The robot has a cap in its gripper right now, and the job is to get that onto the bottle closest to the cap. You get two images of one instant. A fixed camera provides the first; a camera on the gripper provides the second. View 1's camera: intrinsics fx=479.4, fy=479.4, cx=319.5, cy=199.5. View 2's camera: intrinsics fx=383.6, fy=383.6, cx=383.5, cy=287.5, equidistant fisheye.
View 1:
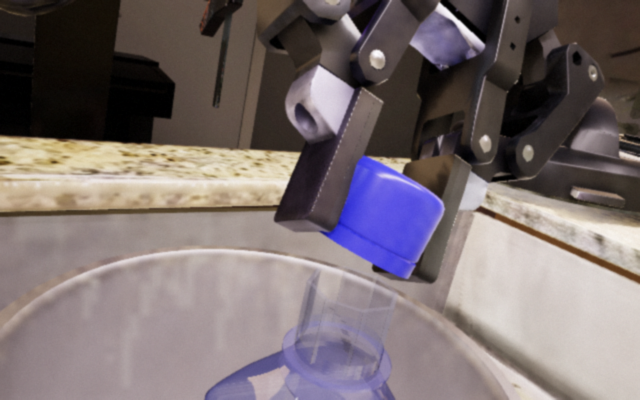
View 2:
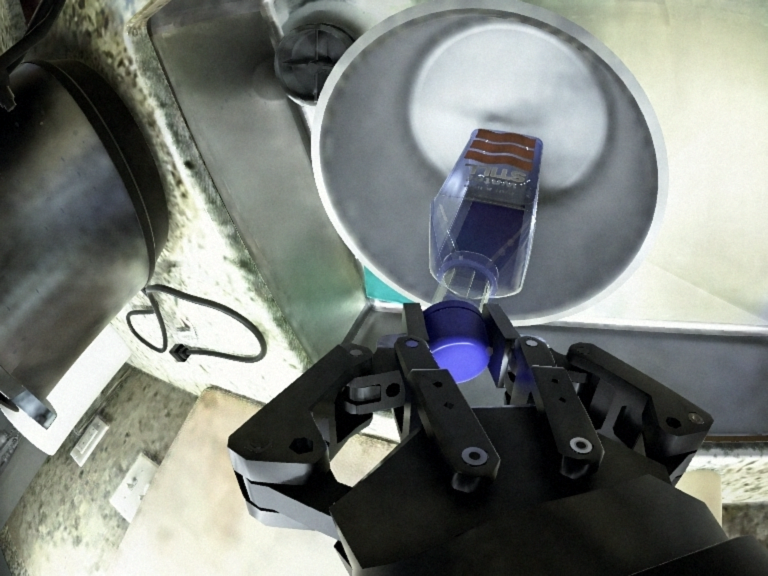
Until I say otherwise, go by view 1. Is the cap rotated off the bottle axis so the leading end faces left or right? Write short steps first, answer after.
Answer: Leading end at [356, 248]
20 mm back along its center line: [392, 184]
If it were straight, that would be at [373, 178]
The difference has a component of 20.1 px right
At about 3.78 px/mm, that's 20.1 / 3.78 = 5.3 mm
Its back end leans asin(5.3 / 20) = 15° that way, so its leading end points left
So: Left
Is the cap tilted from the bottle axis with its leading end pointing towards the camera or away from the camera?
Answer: Towards
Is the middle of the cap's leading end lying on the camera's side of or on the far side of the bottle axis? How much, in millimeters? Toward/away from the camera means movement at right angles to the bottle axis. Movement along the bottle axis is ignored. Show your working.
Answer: View 1: leading end at [356, 248], bottle at [353, 287]
View 2: leading end at [449, 326], bottle at [456, 313]
Let g be the gap along the axis, d the offset away from view 1's camera, and s the offset to the right in view 1
s ≈ -1.6 mm
In view 1 it looks 10.3 mm out along the axis: 0.9 g + 0.43 d = 10.3
In view 2 it looks 6.7 mm out along the axis: 0.74 g - 0.62 d + 0.27 s = 6.7
Solving: g = 10.8 mm, d = 1.4 mm
So: Far side, 1.4 mm
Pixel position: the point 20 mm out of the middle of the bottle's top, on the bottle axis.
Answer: [370, 220]
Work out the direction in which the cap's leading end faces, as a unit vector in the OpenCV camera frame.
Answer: [-0.49, 0.87, 0.03]
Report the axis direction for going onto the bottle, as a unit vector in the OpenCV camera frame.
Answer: [-0.20, 0.94, 0.28]
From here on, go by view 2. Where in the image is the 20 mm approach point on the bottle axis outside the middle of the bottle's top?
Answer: [445, 344]
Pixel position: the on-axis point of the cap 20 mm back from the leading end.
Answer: [454, 359]
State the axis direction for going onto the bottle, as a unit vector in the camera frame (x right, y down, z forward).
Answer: [0.37, -0.65, 0.66]
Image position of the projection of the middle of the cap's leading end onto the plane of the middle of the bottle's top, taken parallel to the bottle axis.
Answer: [455, 310]
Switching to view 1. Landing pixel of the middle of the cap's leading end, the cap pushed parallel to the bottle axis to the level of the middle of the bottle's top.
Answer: [348, 283]
